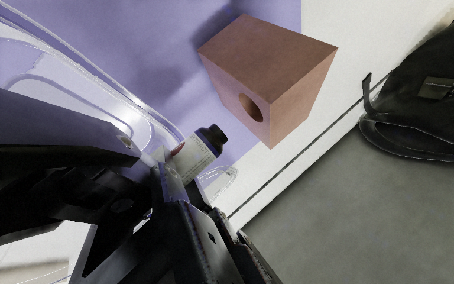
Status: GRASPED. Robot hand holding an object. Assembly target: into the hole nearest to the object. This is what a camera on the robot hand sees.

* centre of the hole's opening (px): [250, 108]
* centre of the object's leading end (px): [220, 132]
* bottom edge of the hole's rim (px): [261, 122]
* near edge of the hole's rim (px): [255, 104]
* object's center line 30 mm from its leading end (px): [186, 161]
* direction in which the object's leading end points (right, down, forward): [0.74, -0.65, 0.17]
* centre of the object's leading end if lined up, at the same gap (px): [220, 133]
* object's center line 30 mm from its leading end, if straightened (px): [187, 159]
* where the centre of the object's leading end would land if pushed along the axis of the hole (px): [251, 106]
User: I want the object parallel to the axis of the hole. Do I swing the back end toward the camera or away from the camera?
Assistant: away
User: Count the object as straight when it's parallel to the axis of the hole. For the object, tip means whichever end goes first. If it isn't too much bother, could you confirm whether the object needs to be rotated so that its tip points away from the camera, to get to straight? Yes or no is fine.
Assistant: No
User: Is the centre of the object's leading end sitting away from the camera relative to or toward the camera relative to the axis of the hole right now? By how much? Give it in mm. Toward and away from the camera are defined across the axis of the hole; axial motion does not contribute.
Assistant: Can't tell exactly from this view: probably between 7.0 mm toward and 3.0 mm away. I'd look again from closer, or from another side.
